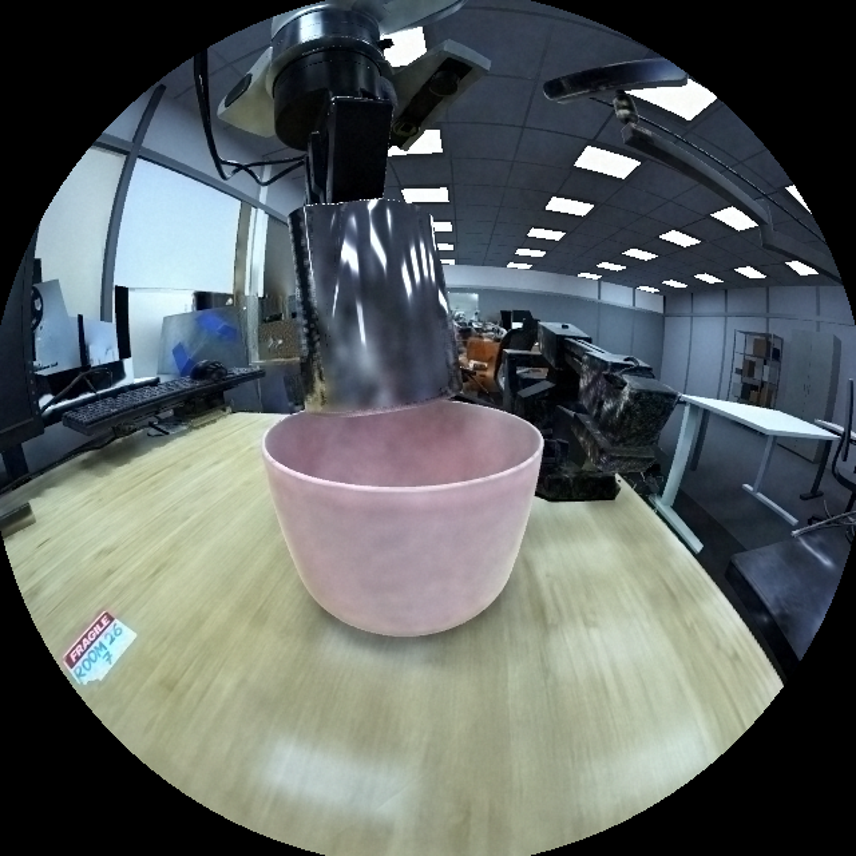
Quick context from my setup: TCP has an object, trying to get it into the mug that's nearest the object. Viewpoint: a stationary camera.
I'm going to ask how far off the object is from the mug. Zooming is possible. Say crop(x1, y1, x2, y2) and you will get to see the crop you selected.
crop(200, 110, 660, 570)
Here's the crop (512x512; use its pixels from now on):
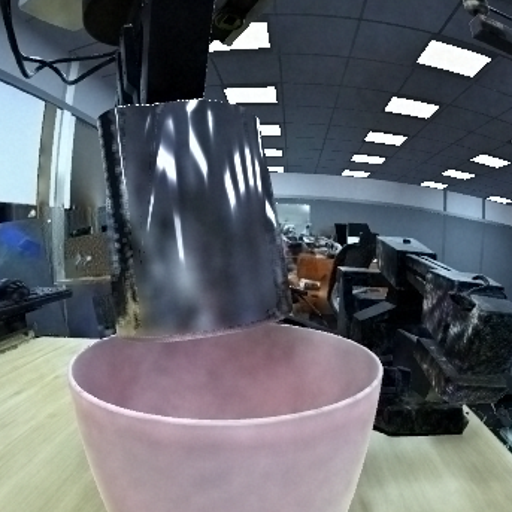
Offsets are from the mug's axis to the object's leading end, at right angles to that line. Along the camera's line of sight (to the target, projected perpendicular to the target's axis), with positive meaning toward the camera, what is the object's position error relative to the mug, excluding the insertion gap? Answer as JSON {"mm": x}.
{"mm": -11.2}
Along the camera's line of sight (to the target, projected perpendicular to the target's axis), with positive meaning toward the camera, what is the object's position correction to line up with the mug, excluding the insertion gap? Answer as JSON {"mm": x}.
{"mm": 11.2}
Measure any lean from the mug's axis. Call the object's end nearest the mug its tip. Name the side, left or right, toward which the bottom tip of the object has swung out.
right
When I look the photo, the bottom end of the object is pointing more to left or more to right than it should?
right
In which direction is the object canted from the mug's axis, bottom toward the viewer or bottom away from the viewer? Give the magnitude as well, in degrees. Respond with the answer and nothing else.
4 degrees toward
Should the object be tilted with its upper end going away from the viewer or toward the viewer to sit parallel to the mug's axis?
Toward
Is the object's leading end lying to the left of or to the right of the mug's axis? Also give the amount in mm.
8.3 mm left
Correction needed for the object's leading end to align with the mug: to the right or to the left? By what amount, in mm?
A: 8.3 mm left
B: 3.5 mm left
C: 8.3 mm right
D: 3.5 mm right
C
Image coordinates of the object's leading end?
[205, 322]
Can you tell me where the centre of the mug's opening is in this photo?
[225, 351]
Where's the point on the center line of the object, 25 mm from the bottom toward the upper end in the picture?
[197, 265]
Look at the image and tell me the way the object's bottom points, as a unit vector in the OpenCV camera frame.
[0.12, 0.96, 0.25]
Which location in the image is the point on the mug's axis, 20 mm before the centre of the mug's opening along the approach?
[225, 302]
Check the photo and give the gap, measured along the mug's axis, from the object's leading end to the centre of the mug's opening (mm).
9.7
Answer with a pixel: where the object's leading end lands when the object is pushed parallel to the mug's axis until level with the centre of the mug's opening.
[205, 344]
